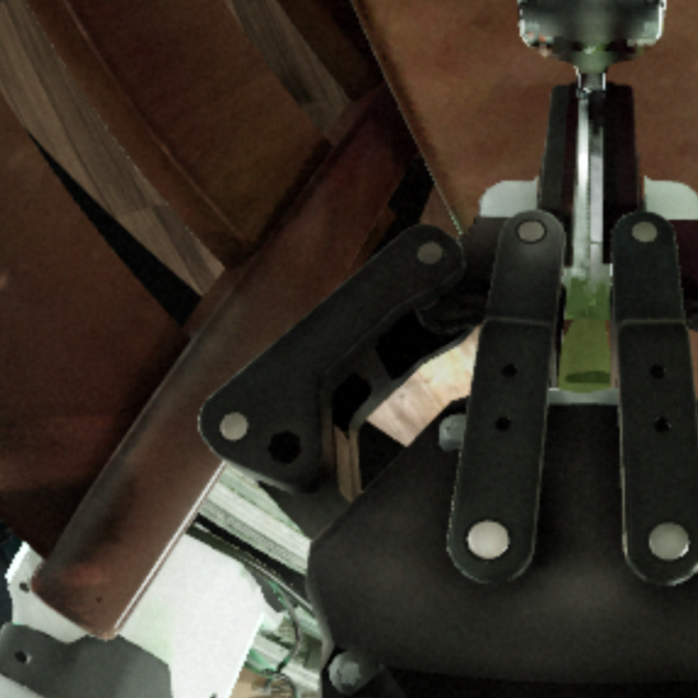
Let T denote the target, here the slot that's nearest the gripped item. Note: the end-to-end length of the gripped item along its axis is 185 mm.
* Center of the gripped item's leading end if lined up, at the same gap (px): (598, 321)

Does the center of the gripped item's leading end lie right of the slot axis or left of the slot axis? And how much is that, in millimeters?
Left, 3.9 mm

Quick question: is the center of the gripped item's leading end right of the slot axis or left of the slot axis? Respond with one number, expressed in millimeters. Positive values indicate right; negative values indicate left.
-3.9

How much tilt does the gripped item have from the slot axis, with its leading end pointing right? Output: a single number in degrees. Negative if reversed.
0
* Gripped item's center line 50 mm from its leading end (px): (587, 241)
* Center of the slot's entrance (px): (595, 376)
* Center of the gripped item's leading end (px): (586, 317)

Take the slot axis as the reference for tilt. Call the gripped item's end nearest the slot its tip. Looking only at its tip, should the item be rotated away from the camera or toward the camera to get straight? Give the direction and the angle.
Toward the camera, 22°
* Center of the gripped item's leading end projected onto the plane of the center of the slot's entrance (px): (584, 372)
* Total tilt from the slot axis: 22 deg
